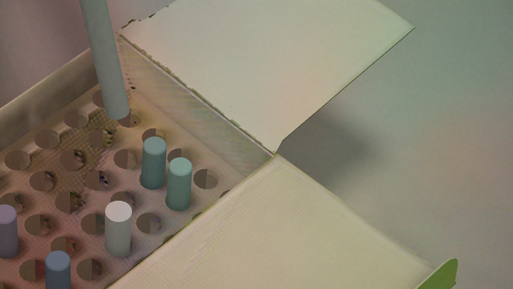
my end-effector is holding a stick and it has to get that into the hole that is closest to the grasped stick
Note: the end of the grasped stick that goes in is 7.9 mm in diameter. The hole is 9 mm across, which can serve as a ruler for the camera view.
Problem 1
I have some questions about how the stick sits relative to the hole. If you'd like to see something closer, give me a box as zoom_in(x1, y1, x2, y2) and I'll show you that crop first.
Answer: zoom_in(50, 40, 220, 210)
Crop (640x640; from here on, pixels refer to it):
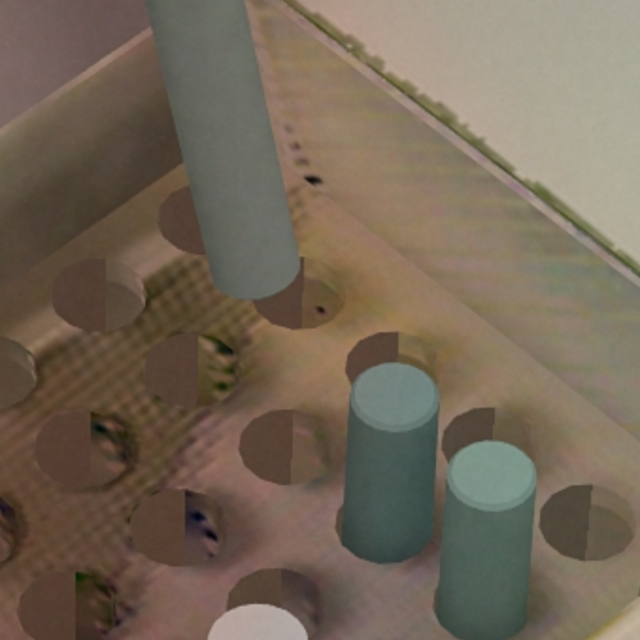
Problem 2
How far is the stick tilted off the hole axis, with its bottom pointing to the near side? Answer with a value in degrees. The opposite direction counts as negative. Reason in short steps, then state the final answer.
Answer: If it were straight, the stick would be seen about 41° from end-on
It's seen about 50° from end-on
Its upper end leans 50 - 41 = 9° to the far side, so its bottom points to the near side
Final answer: +9
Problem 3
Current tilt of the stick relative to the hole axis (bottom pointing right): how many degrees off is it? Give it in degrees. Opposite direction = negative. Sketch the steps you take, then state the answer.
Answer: Bottom at [257, 273]
20 mm back along its center line: [217, 100]
If it were straight, that would be at [261, 121]
The difference has a component of 45.1 px left
At about 11.7 px/mm, that's 45.1 / 11.7 = 3.9 mm
Its upper end leans asin(3.9 / 20) = 11° that way, so its bottom points right
Final answer: +11
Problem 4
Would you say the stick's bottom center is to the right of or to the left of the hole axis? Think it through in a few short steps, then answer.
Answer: Bottom at [257, 273], hole at [287, 447]
Gap along the axis ≈ 22.1 mm
Pushed straight in, it lands at [252, 432]
Its miss has a component of 35.7 px left
Scale that way ≈ 11.06 px/mm
Offset = 35.7 / 11.06 = 3.2 mm
Final answer: Left
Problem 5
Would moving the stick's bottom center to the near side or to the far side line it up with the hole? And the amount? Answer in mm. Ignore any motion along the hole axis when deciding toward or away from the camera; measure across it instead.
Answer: 1.6 mm to the near side
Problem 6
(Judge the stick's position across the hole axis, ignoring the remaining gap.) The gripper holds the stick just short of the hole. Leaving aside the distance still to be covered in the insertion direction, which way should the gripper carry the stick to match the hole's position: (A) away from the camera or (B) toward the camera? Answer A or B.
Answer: B
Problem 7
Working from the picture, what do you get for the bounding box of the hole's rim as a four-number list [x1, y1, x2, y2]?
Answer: [238, 409, 336, 485]
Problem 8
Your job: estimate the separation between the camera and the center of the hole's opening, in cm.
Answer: 57.3 cm
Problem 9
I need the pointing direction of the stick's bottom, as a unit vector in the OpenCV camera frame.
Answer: [0.12, 0.73, 0.67]
